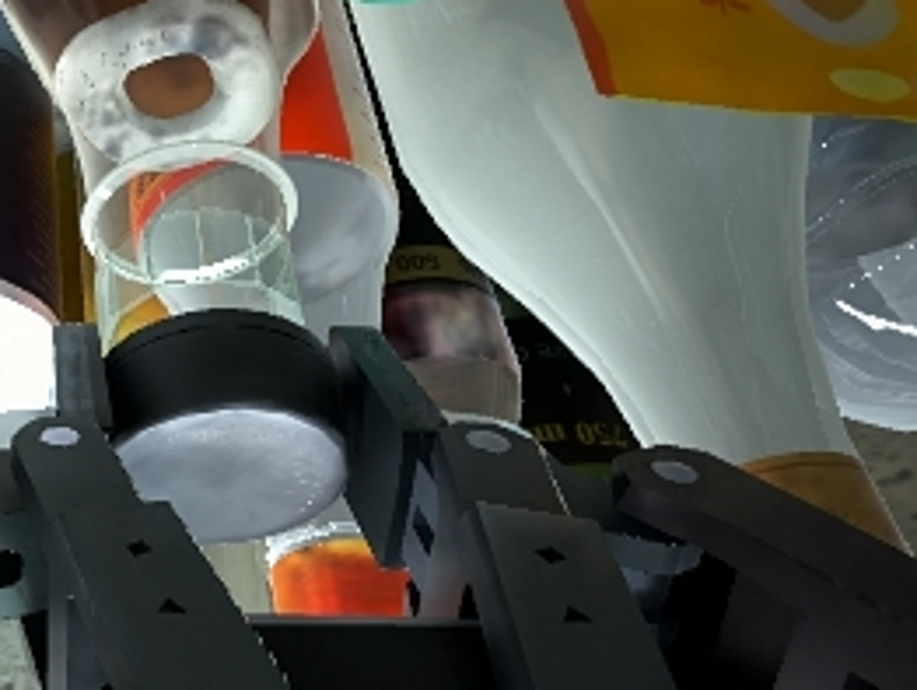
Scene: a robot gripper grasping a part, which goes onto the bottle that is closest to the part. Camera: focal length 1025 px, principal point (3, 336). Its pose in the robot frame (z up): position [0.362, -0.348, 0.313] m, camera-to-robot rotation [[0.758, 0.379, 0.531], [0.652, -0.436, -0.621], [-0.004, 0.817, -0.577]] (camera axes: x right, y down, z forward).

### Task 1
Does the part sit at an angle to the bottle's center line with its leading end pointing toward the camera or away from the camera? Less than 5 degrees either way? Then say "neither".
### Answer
Away
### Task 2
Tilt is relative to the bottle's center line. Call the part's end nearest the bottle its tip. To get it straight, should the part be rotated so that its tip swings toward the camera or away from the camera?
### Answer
Toward the camera
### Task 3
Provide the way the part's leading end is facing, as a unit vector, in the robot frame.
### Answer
[0.11, -0.09, -0.99]
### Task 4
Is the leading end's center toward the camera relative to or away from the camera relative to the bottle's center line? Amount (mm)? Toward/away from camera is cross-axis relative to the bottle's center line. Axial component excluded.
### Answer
Toward, 0.1 mm
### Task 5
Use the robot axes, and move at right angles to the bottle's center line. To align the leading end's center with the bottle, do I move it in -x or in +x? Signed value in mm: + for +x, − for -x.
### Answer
-0.1
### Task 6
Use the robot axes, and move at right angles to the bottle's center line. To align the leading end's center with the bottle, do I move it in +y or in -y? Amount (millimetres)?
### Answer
-y, 0.4 mm
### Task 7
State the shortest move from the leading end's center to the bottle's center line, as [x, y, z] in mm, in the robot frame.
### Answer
[-0.1, -0.4, 0.0]
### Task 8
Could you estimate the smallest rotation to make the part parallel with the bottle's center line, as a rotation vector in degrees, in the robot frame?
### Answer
[5, 6, 0]
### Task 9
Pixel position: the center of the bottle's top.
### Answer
(201, 340)
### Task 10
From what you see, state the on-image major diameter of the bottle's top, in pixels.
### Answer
209 px
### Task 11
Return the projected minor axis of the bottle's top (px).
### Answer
115 px
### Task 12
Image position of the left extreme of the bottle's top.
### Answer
(99, 353)
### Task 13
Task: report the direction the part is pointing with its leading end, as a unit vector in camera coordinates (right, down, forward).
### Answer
[0.03, -0.73, 0.68]
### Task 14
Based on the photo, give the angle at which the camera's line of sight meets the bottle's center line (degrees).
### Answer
56 degrees
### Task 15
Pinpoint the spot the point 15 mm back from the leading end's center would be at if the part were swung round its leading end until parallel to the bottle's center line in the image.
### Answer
(221, 473)
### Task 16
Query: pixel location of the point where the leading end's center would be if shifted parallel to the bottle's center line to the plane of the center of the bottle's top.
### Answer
(203, 340)
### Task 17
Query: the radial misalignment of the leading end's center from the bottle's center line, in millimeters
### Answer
0.4 mm
